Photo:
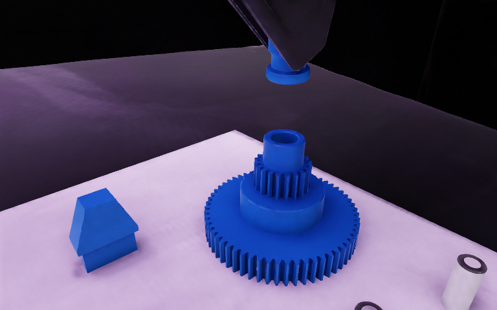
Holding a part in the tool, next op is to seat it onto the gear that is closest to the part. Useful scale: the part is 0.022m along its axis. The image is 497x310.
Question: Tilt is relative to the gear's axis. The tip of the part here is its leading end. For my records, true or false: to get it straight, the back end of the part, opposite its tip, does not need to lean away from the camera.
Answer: False
